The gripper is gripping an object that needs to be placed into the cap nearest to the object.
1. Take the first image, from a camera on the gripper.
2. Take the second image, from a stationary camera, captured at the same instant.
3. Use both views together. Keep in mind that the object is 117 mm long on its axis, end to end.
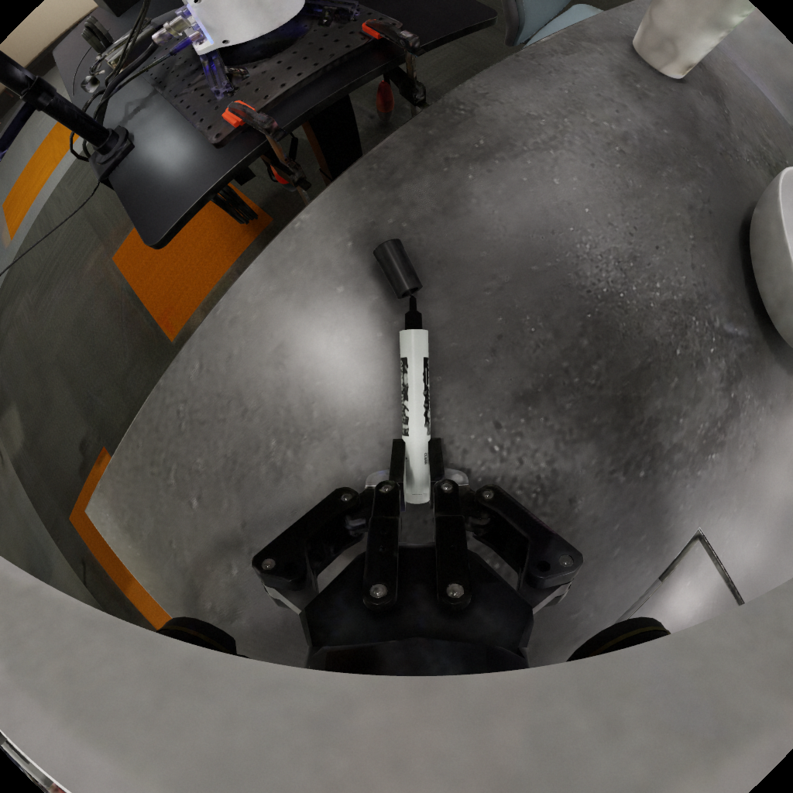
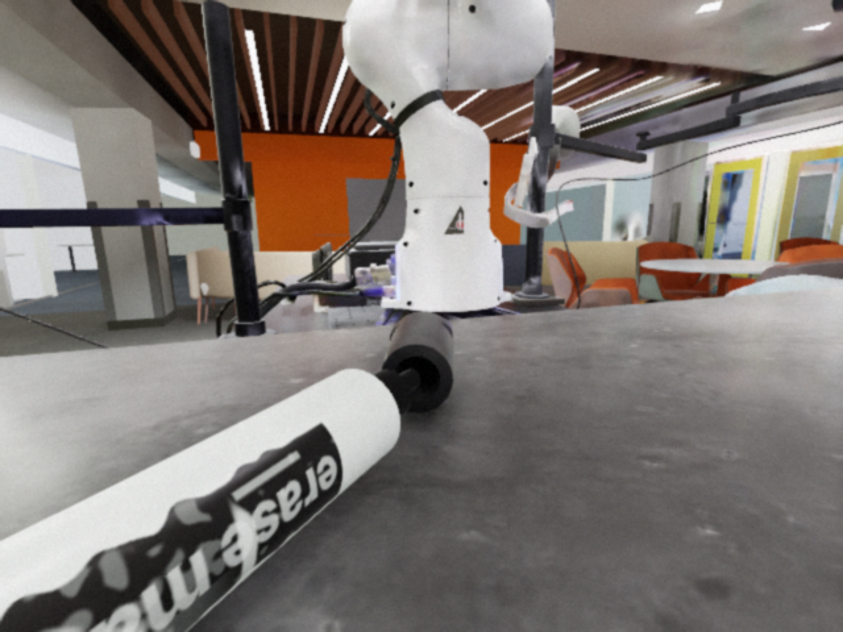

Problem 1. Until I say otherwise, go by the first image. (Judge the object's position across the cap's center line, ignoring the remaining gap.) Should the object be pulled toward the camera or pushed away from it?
pushed
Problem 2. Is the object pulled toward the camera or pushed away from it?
pulled
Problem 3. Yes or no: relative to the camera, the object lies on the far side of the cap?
No
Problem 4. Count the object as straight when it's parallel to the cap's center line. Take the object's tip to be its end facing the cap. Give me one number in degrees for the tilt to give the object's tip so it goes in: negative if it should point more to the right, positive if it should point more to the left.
+24°
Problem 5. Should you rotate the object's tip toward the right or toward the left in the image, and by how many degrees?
Toward the left, 24°
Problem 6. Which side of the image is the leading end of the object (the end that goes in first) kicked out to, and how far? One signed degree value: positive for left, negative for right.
-24°
